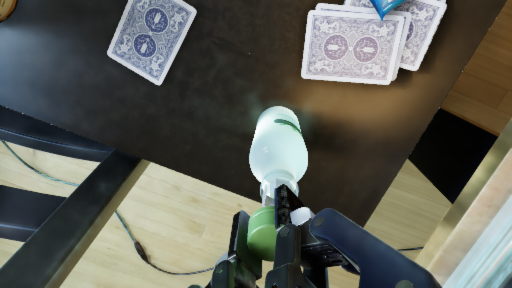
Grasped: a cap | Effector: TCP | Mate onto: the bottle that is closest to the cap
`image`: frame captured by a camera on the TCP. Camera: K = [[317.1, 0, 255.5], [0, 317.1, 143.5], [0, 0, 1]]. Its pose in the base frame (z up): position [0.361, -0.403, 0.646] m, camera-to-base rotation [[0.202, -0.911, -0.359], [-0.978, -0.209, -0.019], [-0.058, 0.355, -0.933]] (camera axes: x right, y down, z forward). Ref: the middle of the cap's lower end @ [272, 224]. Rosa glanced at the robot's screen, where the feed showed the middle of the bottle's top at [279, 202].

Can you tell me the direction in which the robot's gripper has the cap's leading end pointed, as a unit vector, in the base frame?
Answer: [0.10, 0.03, -0.99]

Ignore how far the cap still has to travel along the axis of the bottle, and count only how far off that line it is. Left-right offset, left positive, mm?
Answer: 4.5 mm

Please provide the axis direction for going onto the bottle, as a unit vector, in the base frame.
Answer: [0.00, 0.00, -1.00]

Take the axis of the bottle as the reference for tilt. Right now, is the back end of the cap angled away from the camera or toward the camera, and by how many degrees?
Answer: Away from the camera, 6 degrees

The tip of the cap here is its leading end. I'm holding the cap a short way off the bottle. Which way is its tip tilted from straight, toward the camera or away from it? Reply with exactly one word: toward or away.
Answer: toward

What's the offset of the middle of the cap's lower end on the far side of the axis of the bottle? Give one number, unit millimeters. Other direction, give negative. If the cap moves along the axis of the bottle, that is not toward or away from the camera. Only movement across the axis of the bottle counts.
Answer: 5.3

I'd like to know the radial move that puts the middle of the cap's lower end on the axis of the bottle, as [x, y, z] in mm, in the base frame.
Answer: [6.2, -3.2, 0.0]

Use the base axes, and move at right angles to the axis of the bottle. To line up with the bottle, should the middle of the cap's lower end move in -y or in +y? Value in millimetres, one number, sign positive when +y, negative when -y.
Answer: -3.2

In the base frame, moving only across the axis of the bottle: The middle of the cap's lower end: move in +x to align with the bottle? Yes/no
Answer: Yes
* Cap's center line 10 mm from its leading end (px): [272, 236]
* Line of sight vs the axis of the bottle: 31°
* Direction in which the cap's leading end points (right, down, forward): [0.04, -0.45, 0.89]
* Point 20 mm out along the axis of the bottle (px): [279, 221]
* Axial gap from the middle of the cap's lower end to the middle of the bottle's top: 15.7 mm
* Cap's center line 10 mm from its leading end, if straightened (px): [271, 235]
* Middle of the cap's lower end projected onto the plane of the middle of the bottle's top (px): [272, 209]
